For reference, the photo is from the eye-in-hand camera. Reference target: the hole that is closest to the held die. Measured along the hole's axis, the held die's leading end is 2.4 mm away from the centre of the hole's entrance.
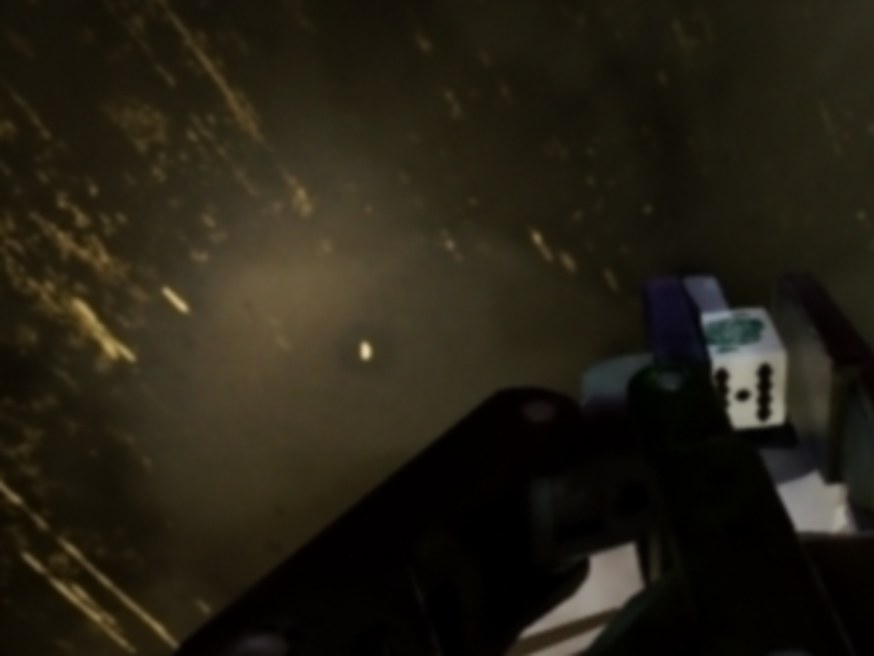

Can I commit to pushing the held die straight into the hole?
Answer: Not yet. Turn the held die 3.8° clockwise, as seen from its rear end. Then slide it straight in.
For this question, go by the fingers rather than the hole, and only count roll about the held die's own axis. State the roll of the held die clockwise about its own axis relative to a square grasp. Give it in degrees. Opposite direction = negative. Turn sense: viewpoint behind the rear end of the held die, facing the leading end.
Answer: -2.7
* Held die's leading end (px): [732, 404]
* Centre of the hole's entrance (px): [733, 415]
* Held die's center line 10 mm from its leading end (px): [733, 359]
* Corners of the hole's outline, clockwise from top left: [682, 390], [770, 386], [789, 442], [693, 446]
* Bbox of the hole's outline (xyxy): [682, 386, 789, 446]
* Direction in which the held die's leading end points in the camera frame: [0.05, 0.86, 0.51]
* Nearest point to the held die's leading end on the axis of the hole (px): [734, 404]
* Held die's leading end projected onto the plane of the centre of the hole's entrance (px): [731, 414]
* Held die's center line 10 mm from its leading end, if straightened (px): [734, 359]
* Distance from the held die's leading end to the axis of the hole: 0.4 mm
